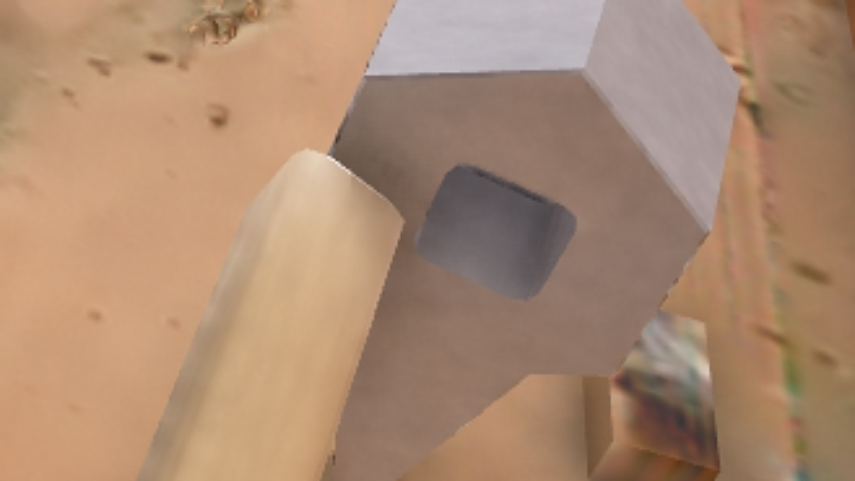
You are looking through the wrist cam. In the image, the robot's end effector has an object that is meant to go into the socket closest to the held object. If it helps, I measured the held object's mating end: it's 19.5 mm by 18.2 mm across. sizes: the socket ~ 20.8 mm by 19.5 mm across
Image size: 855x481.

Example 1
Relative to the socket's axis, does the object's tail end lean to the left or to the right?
Right
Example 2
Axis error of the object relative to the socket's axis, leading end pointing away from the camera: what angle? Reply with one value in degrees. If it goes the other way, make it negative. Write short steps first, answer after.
Leading end at (326, 210)
50 mm back along its center line: (251, 418)
If it were straight, that would be at (231, 434)
The difference has a component of 21.2 px nearer to the camera
At about 5.53 px/mm, that's 21.2 / 5.53 = 3.8 mm
Its tail end leans asin(3.8 / 50) = 4° that way, so its leading end points further from the camera
=> 4
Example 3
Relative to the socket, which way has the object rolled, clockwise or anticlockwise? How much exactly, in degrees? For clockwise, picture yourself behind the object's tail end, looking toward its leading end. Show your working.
Across its leading end, its midline runs from (277, 174) to (374, 245)
Matched to the socket, that would run from (270, 186) to (382, 234)
So it's rolled about 16° clockwise
=> Clockwise, 16 deg
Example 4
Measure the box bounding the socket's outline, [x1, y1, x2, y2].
[406, 156, 585, 307]
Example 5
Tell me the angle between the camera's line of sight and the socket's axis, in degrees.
37 deg
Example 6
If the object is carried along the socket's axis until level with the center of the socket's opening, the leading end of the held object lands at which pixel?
(340, 176)
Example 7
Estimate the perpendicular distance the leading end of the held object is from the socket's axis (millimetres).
24.2 mm
